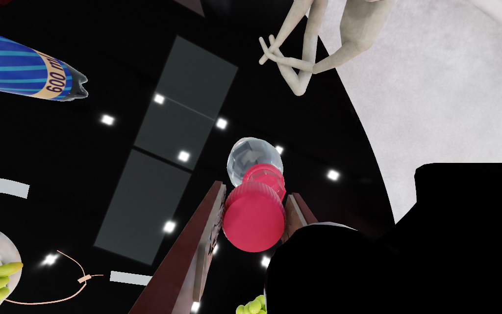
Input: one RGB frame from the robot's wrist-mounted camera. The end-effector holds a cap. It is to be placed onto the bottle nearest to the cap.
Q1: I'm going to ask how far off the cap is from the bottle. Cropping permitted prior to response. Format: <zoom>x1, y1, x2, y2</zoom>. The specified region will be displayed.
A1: <zoom>180, 150, 320, 290</zoom>
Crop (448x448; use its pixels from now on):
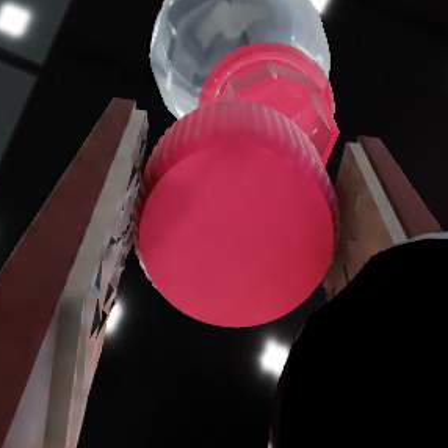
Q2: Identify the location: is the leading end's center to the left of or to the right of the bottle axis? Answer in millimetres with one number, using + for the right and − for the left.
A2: -10.8
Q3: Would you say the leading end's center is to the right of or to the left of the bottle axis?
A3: Left
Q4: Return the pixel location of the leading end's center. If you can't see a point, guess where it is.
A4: (234, 187)
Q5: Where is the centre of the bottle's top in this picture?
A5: (278, 134)
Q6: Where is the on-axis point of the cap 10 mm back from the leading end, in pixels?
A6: (235, 216)
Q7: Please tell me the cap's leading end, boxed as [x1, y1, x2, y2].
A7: [144, 100, 324, 271]
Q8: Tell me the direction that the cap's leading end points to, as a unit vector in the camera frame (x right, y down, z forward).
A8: [0.00, -0.13, 0.99]
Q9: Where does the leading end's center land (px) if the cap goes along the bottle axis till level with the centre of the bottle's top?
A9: (226, 148)
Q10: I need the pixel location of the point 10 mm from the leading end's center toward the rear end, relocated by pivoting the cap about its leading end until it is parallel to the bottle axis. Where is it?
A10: (240, 217)
